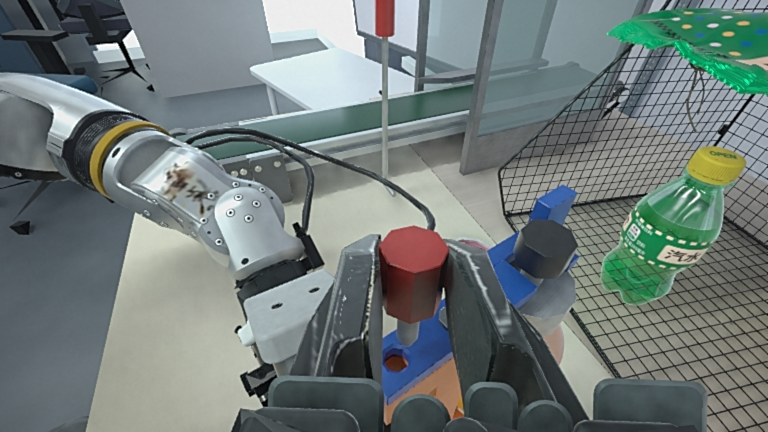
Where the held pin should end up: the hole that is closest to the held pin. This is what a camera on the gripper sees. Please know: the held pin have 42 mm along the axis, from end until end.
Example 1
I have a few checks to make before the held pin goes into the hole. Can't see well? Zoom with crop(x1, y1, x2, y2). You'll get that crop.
crop(310, 240, 460, 390)
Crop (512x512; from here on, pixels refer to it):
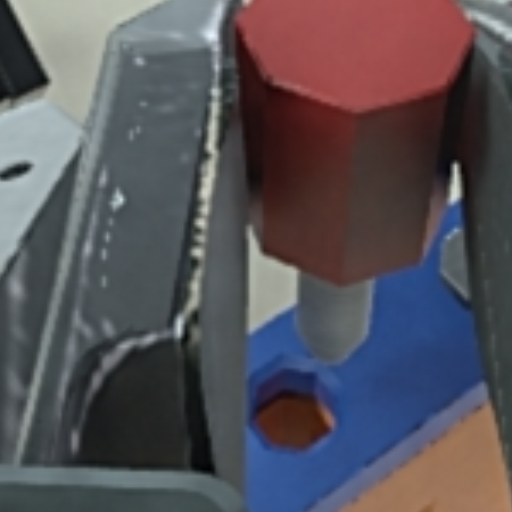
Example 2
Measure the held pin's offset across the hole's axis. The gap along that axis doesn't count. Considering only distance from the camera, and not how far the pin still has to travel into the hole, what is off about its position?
It is too far from the camera
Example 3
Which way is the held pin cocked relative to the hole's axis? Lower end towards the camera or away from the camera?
Towards
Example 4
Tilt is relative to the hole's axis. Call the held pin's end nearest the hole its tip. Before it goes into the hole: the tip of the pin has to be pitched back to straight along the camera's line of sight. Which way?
Away from the lens
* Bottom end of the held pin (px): (329, 346)
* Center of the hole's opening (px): (294, 404)
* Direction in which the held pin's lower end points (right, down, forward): [-0.01, 0.80, 0.60]
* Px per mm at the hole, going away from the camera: 9.7
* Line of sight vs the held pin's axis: 34 deg
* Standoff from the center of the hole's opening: 8 mm
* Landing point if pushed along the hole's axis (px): (326, 384)
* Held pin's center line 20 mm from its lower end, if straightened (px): (339, 228)
